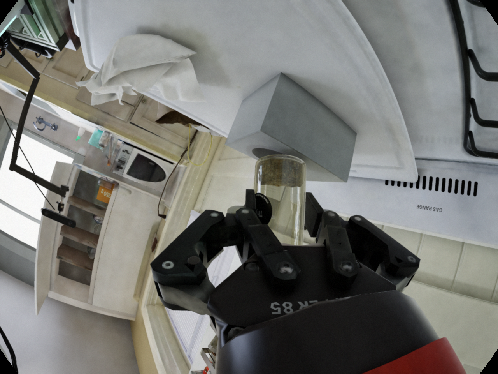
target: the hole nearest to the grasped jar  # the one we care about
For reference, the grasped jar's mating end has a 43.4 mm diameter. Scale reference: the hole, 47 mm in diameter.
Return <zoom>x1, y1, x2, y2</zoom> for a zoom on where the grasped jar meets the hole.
<zoom>210, 70, 360, 220</zoom>
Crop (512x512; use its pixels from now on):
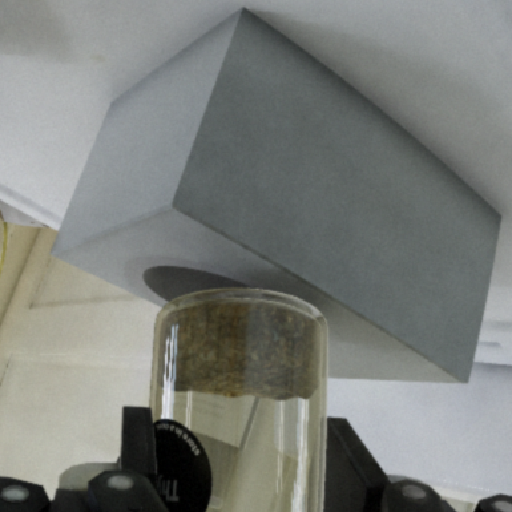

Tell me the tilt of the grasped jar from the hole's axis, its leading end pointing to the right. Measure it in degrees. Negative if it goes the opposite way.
-15

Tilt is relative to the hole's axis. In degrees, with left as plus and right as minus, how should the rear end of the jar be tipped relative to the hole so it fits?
+15°

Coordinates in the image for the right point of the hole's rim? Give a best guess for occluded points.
(299, 328)

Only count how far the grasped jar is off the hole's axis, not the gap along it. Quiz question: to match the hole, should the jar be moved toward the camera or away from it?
Away from it

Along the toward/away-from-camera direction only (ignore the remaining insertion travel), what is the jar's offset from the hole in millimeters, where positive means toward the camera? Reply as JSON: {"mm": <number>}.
{"mm": 21.6}

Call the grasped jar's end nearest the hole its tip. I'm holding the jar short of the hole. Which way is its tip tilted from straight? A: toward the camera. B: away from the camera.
B

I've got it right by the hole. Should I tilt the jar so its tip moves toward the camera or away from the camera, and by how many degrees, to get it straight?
Tip toward the camera, 2°

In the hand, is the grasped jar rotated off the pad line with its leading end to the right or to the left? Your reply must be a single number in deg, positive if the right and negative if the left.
+1

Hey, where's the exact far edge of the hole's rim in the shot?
(215, 322)

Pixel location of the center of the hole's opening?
(220, 302)

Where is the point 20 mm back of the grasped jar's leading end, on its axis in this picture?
(239, 389)

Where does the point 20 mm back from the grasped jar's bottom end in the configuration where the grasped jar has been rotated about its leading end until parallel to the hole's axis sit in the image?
(217, 385)

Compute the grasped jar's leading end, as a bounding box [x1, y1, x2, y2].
[162, 283, 322, 331]

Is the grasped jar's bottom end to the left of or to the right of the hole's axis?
right

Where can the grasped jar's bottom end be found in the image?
(242, 310)

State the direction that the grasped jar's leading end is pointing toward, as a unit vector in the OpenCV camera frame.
[0.07, -0.98, 0.16]

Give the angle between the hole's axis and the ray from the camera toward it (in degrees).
74°

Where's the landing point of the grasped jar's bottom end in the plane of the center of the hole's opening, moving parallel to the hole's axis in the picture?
(249, 286)
